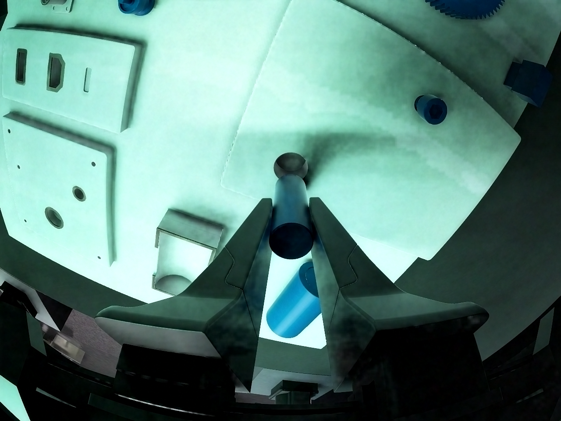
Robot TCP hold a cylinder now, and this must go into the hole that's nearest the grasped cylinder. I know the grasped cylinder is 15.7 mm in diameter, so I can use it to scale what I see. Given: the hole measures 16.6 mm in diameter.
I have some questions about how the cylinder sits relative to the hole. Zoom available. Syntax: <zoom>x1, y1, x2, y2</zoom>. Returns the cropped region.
<zoom>200, 120, 380, 300</zoom>
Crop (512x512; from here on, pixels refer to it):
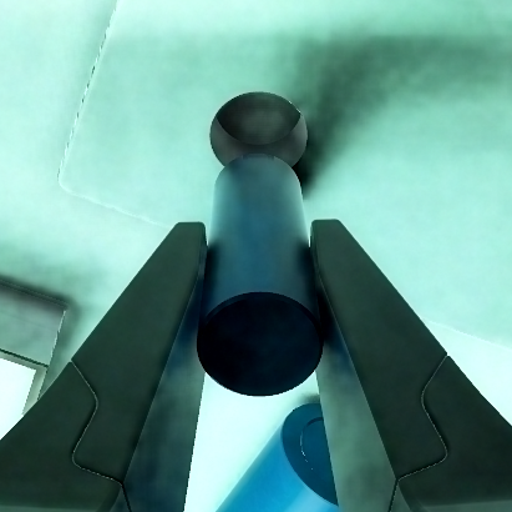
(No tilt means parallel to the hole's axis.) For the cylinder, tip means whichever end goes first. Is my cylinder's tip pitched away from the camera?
Yes.
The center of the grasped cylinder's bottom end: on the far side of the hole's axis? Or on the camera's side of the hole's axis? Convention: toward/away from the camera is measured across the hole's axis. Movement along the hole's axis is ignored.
Far side
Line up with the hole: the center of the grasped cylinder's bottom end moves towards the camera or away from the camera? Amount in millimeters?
Towards, 10.5 mm
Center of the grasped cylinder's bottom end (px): (257, 193)
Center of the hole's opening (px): (258, 136)
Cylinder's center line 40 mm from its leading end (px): (259, 310)
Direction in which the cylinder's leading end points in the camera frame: [0.03, -0.46, 0.89]
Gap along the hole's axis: 1.6 mm
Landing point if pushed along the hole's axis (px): (257, 189)
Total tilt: 7 deg
